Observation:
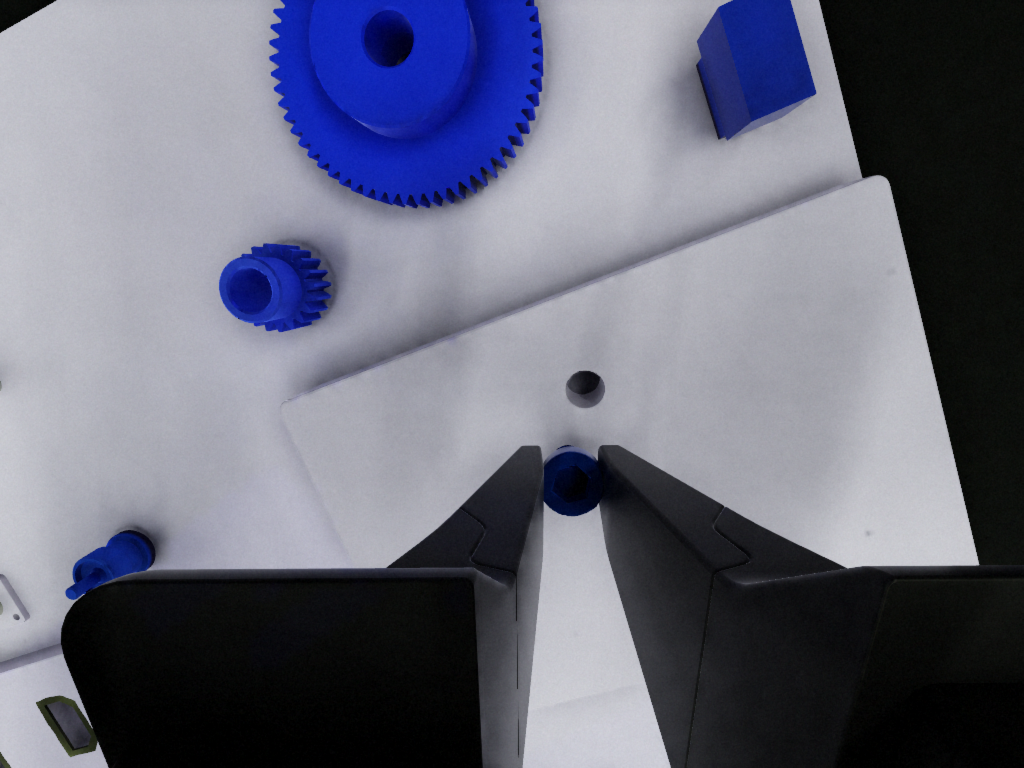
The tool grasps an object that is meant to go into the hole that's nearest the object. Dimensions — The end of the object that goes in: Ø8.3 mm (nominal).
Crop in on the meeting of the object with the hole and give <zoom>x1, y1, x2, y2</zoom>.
<zoom>390, 350, 670, 630</zoom>
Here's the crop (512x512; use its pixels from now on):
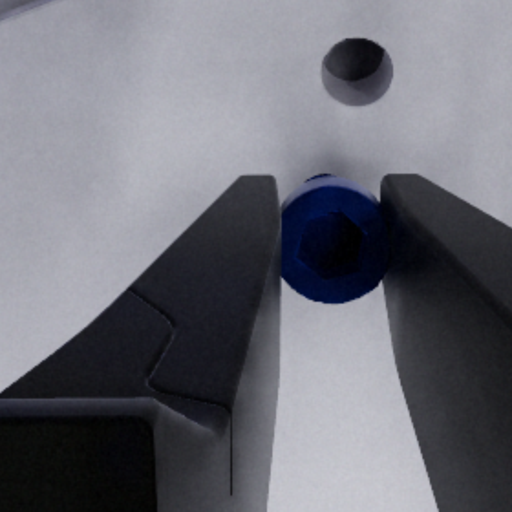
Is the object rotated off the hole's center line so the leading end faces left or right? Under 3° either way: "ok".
ok
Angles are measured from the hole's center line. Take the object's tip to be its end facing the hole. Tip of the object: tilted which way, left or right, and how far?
2° to the left
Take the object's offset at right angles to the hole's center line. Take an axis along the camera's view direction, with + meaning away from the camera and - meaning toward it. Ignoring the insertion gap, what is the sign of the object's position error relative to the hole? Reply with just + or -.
+
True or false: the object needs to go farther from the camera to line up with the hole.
False
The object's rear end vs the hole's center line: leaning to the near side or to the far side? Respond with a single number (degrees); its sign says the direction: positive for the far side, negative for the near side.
-12
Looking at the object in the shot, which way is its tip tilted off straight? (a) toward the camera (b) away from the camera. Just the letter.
b
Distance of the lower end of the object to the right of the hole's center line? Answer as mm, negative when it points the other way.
-6.1
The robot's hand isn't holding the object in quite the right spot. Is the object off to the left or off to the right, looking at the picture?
It's off to the left.
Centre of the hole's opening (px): (357, 72)
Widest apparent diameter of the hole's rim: 70 px
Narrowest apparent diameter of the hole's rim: 67 px
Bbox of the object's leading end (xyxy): [294, 173, 356, 233]
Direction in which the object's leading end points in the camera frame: [0.07, -0.01, 1.00]
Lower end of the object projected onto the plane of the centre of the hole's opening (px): (325, 199)
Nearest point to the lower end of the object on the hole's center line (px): (357, 74)
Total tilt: 12°
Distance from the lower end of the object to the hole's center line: 18.3 mm
